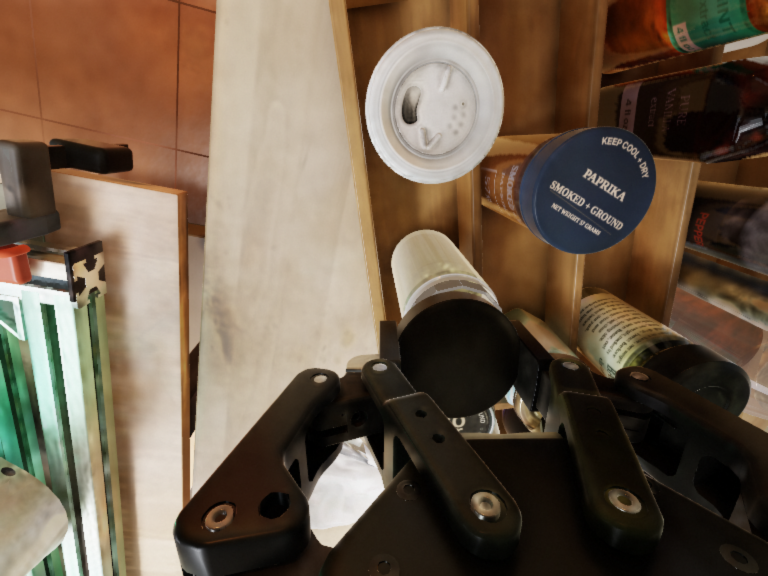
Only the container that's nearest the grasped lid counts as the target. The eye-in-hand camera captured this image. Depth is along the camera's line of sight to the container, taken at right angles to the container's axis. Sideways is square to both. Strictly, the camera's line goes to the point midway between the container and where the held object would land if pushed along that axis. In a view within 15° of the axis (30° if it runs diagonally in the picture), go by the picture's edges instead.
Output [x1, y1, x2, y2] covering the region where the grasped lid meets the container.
[340, 220, 540, 420]
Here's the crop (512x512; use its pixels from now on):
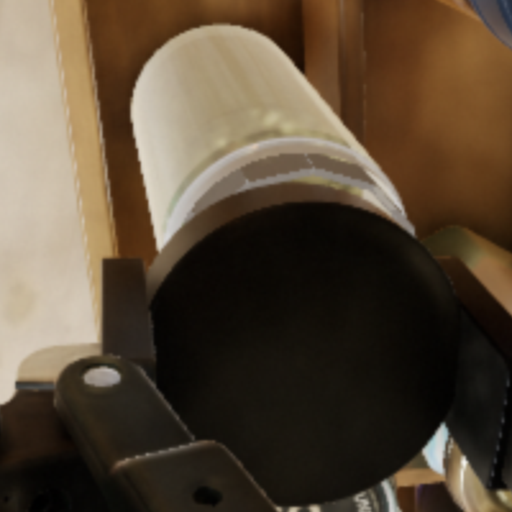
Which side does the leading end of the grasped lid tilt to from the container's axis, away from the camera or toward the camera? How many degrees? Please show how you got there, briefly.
Leading end at [285, 330]
10 mm back along its center line: [299, 355]
If it were straight, that would be at [298, 364]
The difference has a component of 7.8 px toward the camera
At about 5.41 px/mm, that's 7.8 / 5.41 = 1.4 mm
Its rear end leans asin(1.4 / 10) = 8° that way, so its leading end points away from the camera
Answer: Away, 8°
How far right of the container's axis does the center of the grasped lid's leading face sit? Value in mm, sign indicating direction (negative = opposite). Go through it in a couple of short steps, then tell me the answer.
Leading end at [285, 330], container at [298, 282]
Gap along the axis ≈ 15.6 mm
Pushed straight on, it lands at [267, 284]
Its miss has a component of 30.2 px left
Scale that way ≈ 5.58 px/mm
Offset = 30.2 / 5.58 = 5.4 mm
Answer: -5.4
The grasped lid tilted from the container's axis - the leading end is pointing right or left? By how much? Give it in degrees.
Left, 3°
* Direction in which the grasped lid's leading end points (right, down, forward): [-0.04, -0.23, 0.97]
